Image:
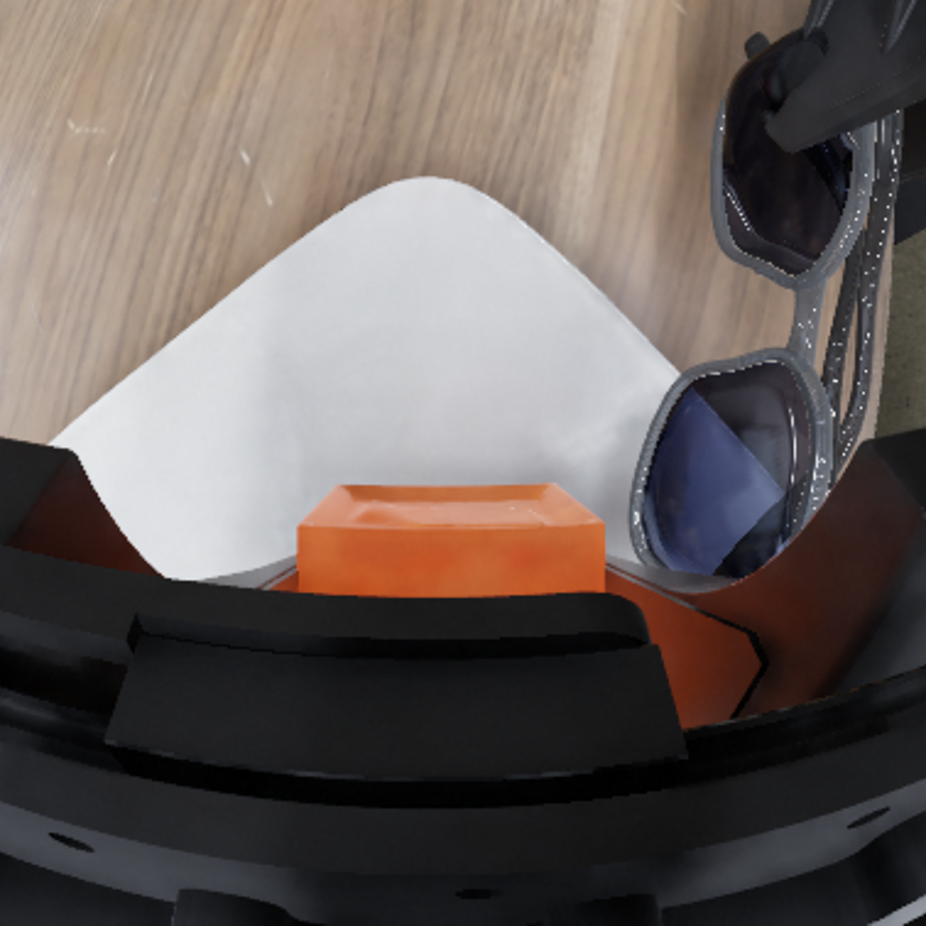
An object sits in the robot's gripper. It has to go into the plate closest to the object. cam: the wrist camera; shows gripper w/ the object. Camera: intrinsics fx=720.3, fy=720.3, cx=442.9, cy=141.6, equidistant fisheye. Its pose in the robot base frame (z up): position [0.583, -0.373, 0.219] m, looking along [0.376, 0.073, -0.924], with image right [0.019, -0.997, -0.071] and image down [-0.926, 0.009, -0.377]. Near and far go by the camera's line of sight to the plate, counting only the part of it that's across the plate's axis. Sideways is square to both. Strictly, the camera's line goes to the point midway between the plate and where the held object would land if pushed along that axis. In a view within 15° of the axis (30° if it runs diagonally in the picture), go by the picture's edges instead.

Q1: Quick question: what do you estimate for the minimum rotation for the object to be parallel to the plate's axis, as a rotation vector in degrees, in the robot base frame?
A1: [-5, 3, 0]
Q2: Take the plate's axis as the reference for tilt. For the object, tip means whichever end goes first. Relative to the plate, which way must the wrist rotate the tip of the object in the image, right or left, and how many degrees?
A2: Right, 6 degrees
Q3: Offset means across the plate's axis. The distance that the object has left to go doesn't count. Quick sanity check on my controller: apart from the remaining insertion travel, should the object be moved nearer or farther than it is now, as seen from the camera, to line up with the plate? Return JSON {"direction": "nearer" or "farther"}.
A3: {"direction": "farther"}
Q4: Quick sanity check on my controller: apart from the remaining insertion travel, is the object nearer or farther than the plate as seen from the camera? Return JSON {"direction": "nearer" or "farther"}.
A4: {"direction": "nearer"}
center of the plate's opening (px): (395, 623)
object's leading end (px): (446, 588)
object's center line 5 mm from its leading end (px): (446, 593)
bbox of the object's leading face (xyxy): [335, 482, 556, 680]
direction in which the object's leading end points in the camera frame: [-0.02, 0.32, 0.95]
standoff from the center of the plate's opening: 21 mm
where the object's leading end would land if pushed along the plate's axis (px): (451, 571)
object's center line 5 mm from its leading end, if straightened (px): (444, 592)
